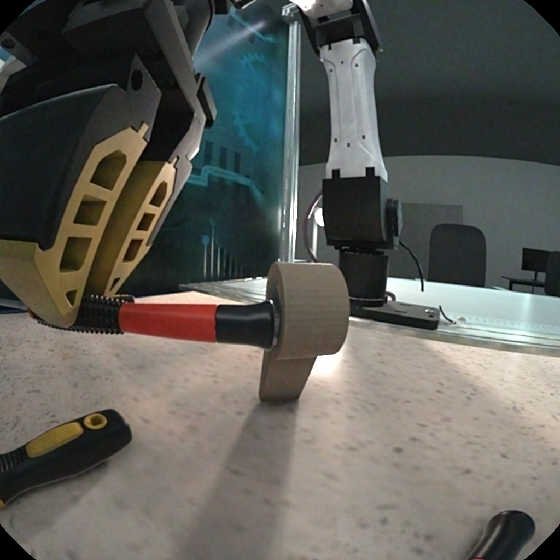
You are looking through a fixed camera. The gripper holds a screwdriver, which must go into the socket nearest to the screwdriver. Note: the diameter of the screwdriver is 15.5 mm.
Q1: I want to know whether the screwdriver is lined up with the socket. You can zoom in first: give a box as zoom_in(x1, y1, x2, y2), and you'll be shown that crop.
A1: zoom_in(70, 170, 310, 410)
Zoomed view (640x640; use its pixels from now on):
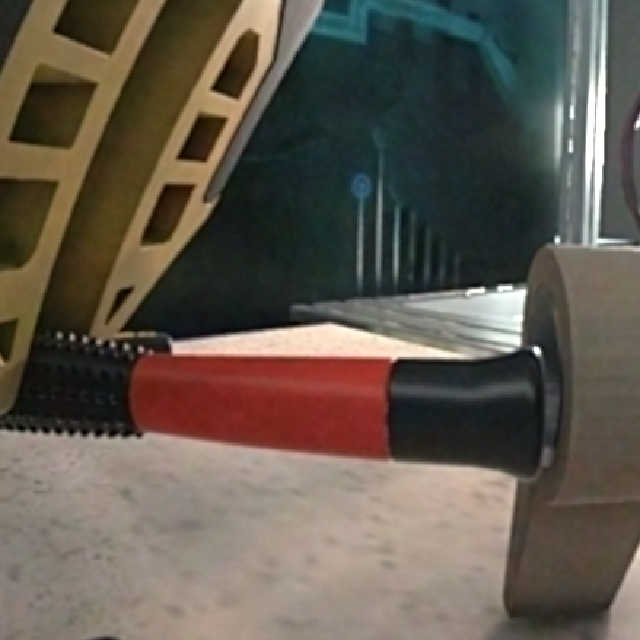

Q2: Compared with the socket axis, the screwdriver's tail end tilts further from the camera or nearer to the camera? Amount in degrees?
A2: 7 degrees further

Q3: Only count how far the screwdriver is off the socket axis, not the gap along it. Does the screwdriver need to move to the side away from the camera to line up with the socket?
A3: Yes

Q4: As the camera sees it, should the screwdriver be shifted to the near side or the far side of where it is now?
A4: the far side

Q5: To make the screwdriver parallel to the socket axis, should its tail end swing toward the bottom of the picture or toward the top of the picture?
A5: down

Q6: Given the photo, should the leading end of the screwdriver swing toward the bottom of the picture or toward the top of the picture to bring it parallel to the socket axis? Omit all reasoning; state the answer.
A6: up

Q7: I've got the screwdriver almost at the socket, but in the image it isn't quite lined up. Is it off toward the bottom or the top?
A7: bottom

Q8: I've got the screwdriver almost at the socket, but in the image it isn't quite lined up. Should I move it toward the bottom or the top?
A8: top

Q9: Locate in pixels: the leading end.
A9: (543, 414)

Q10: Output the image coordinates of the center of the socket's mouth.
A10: (541, 374)

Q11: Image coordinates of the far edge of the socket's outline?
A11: (527, 377)

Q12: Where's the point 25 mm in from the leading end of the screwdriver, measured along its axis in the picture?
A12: (327, 406)

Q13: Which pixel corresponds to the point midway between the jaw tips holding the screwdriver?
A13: (11, 394)

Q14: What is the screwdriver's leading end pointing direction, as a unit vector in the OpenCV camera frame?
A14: [0.99, 0.04, 0.11]

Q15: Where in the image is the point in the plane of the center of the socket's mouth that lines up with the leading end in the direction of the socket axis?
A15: (550, 414)
